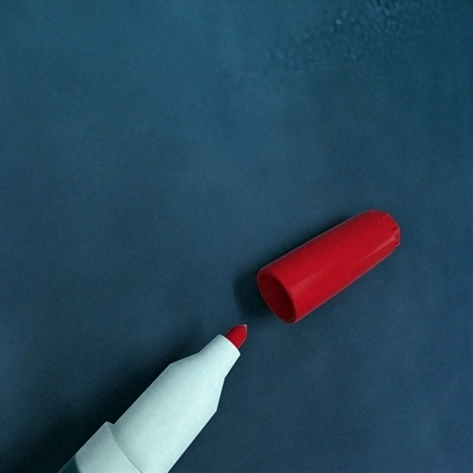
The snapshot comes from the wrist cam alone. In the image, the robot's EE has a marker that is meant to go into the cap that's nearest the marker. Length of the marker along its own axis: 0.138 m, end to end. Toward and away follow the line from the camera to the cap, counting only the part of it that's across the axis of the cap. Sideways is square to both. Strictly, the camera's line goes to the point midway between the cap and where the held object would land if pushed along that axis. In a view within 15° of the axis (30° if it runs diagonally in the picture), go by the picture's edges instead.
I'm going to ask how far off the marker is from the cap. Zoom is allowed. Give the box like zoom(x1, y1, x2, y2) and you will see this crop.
zoom(110, 183, 400, 473)
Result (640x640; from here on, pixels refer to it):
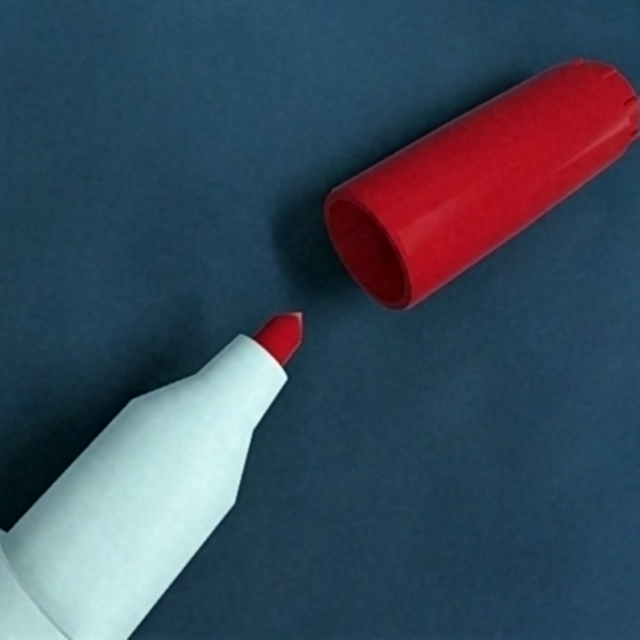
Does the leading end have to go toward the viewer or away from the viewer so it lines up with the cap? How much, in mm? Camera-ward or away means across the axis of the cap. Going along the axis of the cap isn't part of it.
4.2 mm away
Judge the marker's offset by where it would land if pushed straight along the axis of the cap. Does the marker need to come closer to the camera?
No.
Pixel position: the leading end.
(301, 312)
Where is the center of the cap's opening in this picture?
(365, 251)
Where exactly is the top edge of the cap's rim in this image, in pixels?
(333, 201)
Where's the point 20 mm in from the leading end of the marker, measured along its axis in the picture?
(171, 463)
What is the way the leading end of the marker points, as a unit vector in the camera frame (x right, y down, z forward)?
[0.65, -0.62, 0.44]
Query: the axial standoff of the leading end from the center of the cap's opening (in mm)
12.3
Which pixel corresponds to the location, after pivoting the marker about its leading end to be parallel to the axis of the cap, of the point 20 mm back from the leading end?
(138, 417)
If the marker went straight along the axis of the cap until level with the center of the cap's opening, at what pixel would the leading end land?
(386, 257)
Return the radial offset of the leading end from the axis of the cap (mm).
4.6
